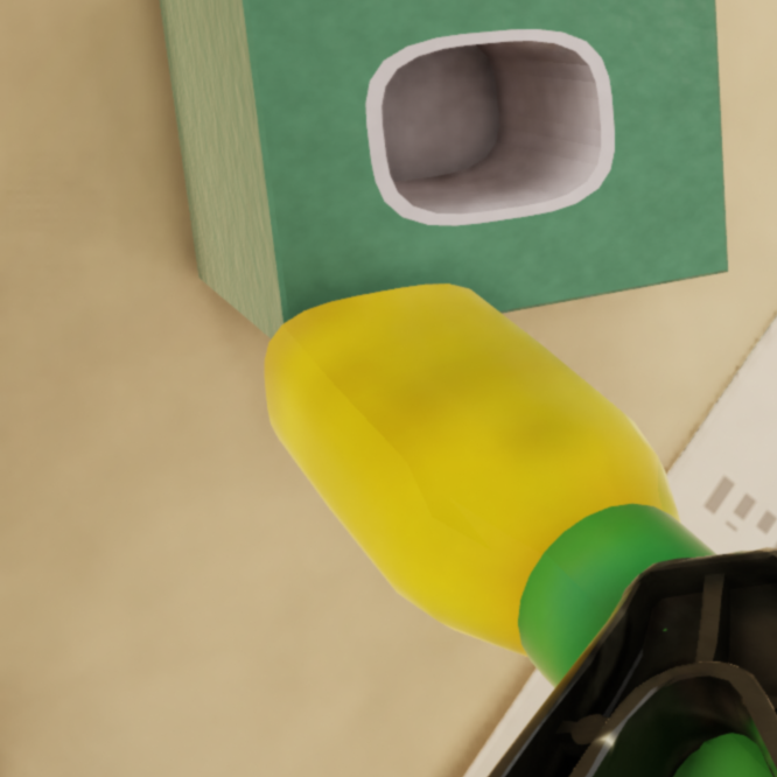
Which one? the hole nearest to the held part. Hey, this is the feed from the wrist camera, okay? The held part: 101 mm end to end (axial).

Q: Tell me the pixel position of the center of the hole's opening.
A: [495, 127]
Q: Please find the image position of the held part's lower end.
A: [376, 361]
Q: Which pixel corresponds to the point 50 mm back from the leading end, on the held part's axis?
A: [576, 566]
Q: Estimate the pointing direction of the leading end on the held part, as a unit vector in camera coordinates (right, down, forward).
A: [-0.50, -0.36, 0.79]
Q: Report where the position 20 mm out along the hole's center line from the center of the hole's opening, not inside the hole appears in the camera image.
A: [557, 139]
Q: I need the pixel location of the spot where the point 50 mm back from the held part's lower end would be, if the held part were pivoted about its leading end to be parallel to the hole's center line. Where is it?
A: [546, 483]
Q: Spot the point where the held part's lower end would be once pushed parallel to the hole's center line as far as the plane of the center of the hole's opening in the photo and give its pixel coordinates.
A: [334, 331]
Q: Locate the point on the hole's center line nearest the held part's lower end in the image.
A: [551, 138]
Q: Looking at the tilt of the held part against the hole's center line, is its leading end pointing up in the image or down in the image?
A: Up
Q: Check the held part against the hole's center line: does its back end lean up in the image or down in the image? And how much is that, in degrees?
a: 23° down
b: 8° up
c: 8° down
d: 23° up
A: c
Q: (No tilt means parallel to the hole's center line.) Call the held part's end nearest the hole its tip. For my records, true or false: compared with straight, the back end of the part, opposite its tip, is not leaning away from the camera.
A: False
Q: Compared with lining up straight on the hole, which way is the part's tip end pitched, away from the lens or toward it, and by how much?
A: Toward the lens, 8°
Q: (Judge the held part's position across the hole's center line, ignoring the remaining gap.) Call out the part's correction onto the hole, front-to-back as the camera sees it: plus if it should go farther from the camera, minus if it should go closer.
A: +10.1 mm
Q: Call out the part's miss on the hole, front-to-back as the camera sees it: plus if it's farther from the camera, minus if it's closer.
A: -10.1 mm
